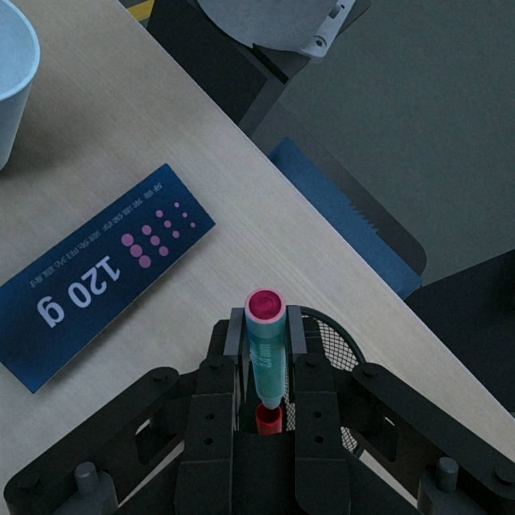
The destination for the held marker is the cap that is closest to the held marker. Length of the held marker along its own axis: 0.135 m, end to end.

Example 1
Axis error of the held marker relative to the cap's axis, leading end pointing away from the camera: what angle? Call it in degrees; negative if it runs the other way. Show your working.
If it were straight, the held marker would be seen about 29° from end-on
It's seen about 16° from end-on
Its rear end leans 29 - 16 = 13° closer to the camera, so its leading end points farther from the camera
So: 13
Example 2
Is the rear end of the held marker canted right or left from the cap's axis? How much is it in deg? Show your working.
Leading end at [271, 407]
50 mm back along its center line: [270, 379]
If it were straight, that would be at [268, 360]
The difference has a component of 0.0 px left
At about 1.85 px/mm, that's 0.0 / 1.85 = 0.0 mm
Its rear end leans asin(0.0 / 50) = 0° that way
So: 0 degrees
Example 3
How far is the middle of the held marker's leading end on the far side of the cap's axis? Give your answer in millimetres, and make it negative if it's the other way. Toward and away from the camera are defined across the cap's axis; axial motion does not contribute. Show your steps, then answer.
Leading end at [271, 407], cap at [268, 412]
Gap along the axis ≈ 3.5 mm
Pushed straight in, it lands at [272, 409]
Its miss has a component of 2.7 px farther from the camera
Scale that way ≈ 1.48 px/mm
Offset = 2.7 / 1.48 = 1.8 mm
So: 1.8
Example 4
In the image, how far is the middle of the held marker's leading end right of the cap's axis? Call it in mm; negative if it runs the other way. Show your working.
Leading end at [271, 407], cap at [268, 412]
Gap along the axis ≈ 3.5 mm
Pushed straight in, it lands at [272, 409]
Its miss has a component of 3.8 px right
Scale that way ≈ 1.6 px/mm
Offset = 3.8 / 1.6 = 2.4 mm
So: 2.4
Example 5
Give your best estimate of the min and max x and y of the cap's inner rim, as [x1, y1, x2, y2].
[257, 402, 279, 423]
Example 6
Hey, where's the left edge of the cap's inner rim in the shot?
[257, 413]
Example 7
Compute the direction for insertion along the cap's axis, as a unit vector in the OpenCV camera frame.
[0.06, 0.73, 0.69]
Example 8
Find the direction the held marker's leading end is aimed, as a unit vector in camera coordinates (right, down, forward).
[0.04, 0.56, 0.83]
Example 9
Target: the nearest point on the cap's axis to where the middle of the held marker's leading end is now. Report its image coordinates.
[268, 410]
